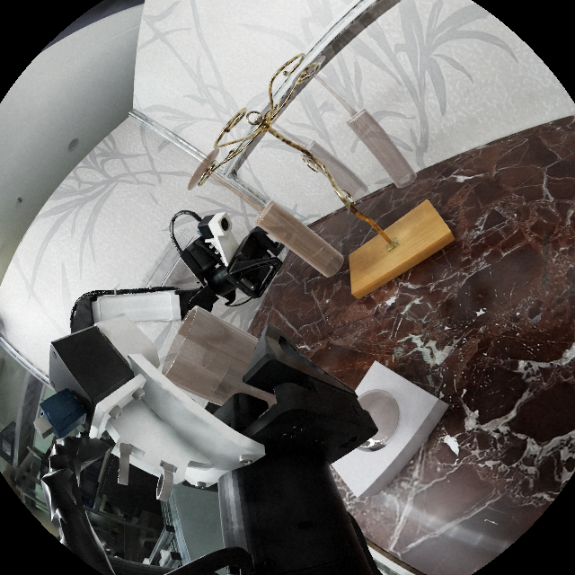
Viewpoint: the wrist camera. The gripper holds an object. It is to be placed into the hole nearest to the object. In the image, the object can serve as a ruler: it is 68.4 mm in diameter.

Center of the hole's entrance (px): (371, 421)
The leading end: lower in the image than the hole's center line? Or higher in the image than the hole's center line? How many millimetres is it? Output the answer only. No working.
3 mm higher
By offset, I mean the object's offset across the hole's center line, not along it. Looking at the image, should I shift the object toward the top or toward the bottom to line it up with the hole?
Shift it toward the bottom of the image.
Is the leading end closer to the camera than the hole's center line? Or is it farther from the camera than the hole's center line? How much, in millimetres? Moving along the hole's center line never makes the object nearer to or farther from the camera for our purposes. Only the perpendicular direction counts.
5 mm closer
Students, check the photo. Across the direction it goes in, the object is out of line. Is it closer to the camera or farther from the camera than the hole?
Closer
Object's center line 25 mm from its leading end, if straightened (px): (358, 414)
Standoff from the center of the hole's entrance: 10 mm
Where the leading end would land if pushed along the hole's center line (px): (376, 419)
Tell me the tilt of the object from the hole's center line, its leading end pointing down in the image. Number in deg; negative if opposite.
-1
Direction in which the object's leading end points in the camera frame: [0.76, 0.52, 0.40]
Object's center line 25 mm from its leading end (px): (359, 415)
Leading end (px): (371, 418)
